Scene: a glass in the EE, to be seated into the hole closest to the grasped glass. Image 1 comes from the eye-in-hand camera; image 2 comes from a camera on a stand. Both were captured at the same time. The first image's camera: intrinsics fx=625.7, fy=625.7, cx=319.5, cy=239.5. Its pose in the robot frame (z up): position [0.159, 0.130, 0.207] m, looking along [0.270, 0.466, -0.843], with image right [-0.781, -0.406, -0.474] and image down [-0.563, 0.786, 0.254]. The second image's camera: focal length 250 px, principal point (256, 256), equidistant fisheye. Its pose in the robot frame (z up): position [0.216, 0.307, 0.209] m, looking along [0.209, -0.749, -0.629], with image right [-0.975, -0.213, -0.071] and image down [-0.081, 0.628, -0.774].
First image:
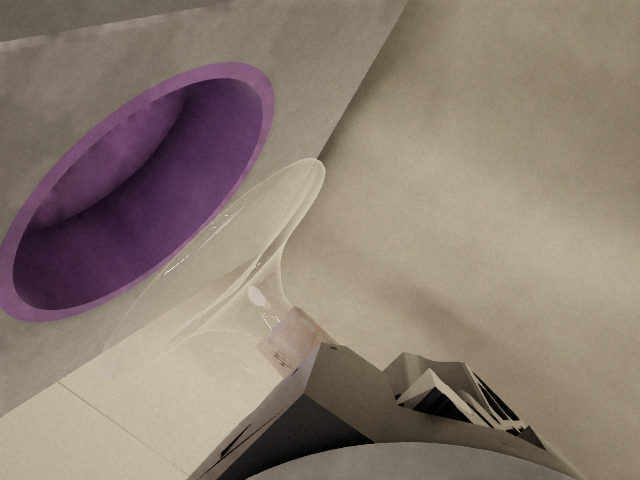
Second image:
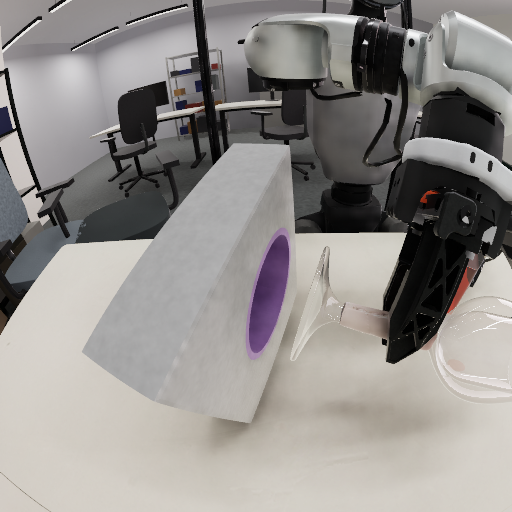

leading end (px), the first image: (217, 267)
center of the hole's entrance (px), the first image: (152, 201)
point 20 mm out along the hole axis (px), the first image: (209, 258)
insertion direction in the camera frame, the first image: [-0.71, -0.68, 0.19]
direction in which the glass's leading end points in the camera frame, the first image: [-0.72, -0.69, 0.11]
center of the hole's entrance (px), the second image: (272, 294)
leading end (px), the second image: (309, 303)
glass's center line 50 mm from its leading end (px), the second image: (390, 326)
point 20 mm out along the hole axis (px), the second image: (305, 302)
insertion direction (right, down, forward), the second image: [-0.93, -0.18, 0.32]
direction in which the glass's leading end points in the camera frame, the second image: [-0.92, -0.26, 0.31]
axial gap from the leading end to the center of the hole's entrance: 23 mm
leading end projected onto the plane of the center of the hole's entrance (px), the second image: (272, 295)
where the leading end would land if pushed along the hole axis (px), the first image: (153, 201)
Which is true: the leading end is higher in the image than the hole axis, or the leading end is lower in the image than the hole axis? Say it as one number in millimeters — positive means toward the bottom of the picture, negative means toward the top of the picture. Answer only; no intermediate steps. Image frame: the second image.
0
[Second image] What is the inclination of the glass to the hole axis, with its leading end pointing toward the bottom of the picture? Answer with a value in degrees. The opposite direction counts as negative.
-4
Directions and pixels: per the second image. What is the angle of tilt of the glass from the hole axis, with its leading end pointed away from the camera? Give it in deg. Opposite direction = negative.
-2
